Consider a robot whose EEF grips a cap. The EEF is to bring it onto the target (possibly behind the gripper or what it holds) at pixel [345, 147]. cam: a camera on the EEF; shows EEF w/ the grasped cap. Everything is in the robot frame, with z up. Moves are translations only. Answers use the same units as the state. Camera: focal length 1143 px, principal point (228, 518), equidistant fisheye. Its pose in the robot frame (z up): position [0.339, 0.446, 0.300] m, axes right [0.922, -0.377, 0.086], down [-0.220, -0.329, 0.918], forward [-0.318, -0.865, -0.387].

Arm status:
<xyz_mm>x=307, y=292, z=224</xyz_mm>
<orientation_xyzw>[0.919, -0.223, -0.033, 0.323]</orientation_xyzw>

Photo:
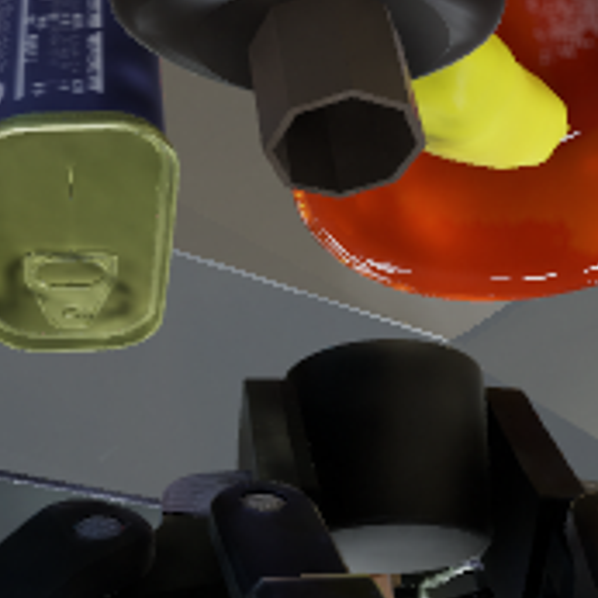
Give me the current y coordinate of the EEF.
292 mm

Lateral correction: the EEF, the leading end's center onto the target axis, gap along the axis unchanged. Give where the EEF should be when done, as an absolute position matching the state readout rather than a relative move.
x=311, y=308, z=224
